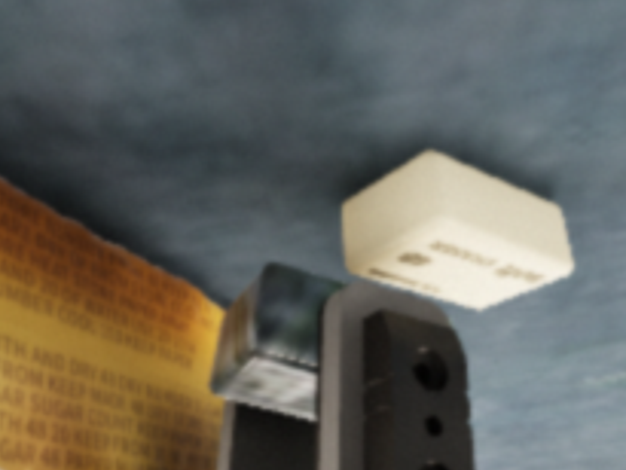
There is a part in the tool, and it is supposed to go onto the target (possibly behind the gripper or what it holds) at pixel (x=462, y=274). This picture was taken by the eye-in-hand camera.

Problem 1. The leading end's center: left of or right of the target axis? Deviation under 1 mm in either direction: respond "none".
Left
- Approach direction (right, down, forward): [-0.04, -0.88, 0.47]
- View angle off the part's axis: 64.7 degrees
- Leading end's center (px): [333, 312]
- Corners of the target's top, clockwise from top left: [342, 274], [440, 223], [578, 274], [479, 312]

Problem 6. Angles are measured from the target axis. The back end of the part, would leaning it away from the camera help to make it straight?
Yes

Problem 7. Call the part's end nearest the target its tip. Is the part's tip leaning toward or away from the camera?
It's leaning away from the camera.
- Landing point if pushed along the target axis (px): [331, 271]
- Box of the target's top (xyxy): [342, 223, 578, 312]

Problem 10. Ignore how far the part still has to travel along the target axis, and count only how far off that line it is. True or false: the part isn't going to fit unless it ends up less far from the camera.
False
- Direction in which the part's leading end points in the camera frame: [0.11, -0.83, 0.55]

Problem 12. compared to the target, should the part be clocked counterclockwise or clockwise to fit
clockwise

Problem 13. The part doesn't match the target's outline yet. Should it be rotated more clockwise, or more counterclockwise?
It should be rotated more clockwise.

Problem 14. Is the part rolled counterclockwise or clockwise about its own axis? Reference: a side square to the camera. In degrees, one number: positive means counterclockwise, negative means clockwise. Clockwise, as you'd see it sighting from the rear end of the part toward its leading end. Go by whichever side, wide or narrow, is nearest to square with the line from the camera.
-21.7
